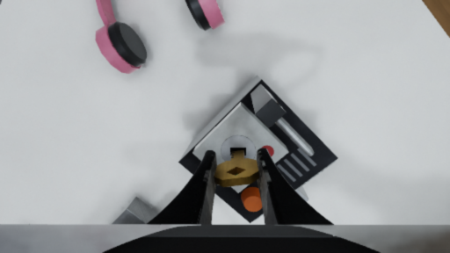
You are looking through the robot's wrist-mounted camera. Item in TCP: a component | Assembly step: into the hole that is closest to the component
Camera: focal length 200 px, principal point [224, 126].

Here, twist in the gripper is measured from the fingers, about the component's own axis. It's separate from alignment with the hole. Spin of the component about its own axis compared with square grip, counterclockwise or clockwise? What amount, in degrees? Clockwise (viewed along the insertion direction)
8° counterclockwise
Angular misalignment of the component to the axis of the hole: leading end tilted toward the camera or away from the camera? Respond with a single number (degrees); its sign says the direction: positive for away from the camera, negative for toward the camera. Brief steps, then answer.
If it were straight, the component would be seen about 25° from end-on
It's seen about 19° from end-on
Its back end leans 25 - 19 = 6° toward the camera, so its leading end points away from the camera
Final answer: 6
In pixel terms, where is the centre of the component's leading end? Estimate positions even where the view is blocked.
[238, 151]
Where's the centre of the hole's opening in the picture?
[238, 151]
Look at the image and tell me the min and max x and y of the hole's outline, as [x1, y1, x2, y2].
[231, 148, 245, 154]
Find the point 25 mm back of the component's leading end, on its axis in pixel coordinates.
[237, 163]
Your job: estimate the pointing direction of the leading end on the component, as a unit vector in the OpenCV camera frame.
[0.09, -0.21, 0.97]
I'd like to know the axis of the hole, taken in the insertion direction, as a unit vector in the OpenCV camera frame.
[0.08, -0.31, 0.95]
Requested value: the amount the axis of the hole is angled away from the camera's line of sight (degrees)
25
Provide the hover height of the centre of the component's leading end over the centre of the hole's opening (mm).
0.4
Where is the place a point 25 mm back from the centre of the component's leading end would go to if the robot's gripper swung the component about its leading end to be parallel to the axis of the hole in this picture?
[237, 166]
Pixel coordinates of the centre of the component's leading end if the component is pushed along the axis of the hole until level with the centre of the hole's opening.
[238, 151]
